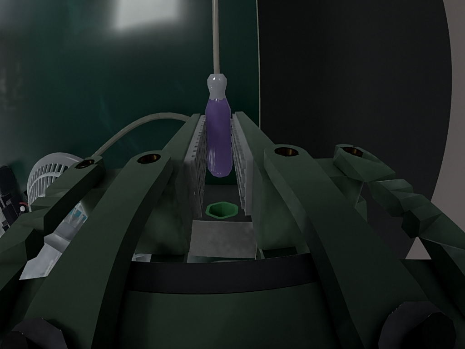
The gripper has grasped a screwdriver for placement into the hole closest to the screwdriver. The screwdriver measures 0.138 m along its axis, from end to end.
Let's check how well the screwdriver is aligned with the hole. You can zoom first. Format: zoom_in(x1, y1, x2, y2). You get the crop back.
zoom_in(110, 60, 310, 260)
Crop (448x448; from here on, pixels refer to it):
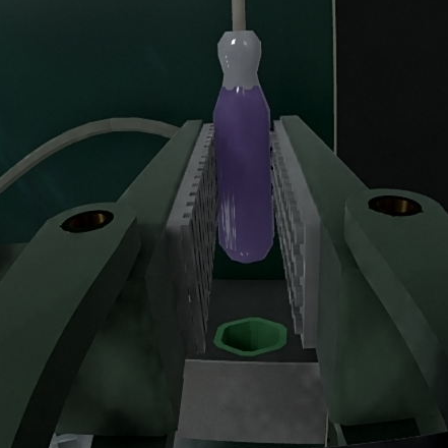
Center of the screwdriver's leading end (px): [248, 255]
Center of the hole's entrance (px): [250, 335]
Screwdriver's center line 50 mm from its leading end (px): [240, 77]
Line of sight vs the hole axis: 59°
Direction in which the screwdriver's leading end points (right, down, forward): [0.02, 0.90, 0.43]
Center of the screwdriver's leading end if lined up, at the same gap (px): [247, 239]
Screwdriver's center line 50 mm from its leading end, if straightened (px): [242, 77]
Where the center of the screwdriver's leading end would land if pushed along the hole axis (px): [252, 357]
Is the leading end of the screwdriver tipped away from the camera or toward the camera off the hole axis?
Away
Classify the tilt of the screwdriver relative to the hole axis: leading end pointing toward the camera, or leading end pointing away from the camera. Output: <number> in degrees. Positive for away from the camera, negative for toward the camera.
5
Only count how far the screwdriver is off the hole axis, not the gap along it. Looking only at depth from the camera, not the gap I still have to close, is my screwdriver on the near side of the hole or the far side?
It's on the near side.
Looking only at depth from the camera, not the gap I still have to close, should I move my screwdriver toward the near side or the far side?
Toward the far side.
